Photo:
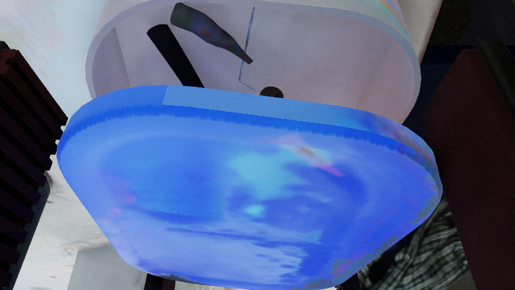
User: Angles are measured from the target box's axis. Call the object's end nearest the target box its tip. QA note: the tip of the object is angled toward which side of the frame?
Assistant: Right
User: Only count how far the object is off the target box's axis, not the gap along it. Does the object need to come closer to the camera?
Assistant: Yes.
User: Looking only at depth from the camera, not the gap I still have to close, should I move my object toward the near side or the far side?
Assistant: Toward the near side.
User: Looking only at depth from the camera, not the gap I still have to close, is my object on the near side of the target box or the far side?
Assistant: It's on the far side.
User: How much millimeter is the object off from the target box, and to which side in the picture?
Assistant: 1.1 mm to the left
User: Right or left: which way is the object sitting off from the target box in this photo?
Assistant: left
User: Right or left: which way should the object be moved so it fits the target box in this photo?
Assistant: right
